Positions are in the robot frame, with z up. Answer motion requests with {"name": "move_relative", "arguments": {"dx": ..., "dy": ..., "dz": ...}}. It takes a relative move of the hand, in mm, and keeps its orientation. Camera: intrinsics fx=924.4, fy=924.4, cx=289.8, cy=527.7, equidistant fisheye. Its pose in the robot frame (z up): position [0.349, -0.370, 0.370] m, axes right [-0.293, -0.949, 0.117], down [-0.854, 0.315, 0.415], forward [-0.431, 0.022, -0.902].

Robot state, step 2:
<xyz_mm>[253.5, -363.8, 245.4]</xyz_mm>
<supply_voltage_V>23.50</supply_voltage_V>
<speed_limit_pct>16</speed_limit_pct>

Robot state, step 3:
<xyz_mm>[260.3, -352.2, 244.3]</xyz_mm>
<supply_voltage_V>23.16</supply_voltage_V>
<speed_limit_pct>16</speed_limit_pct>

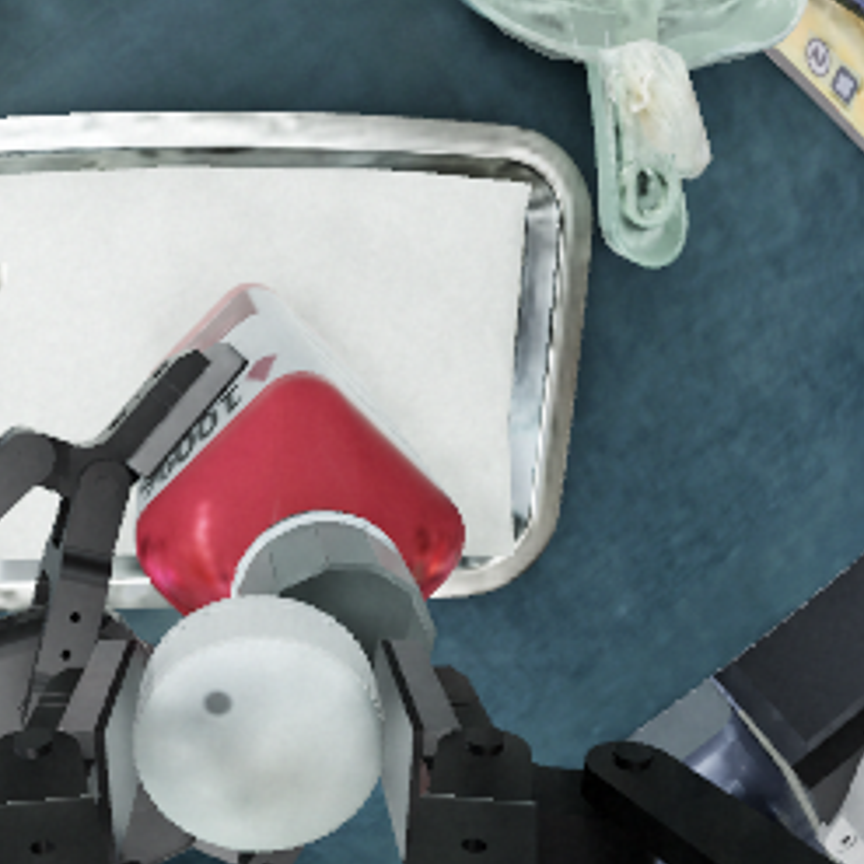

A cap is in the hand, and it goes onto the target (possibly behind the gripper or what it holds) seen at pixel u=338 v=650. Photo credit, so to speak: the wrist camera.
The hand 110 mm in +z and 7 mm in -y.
{"name": "move_relative", "arguments": {"dx": 0.0, "dy": -7.0, "dz": 110.0}}

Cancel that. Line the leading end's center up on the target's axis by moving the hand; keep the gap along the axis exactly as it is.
{"name": "move_relative", "arguments": {"dx": 2.4, "dy": -16.0, "dz": 0.0}}
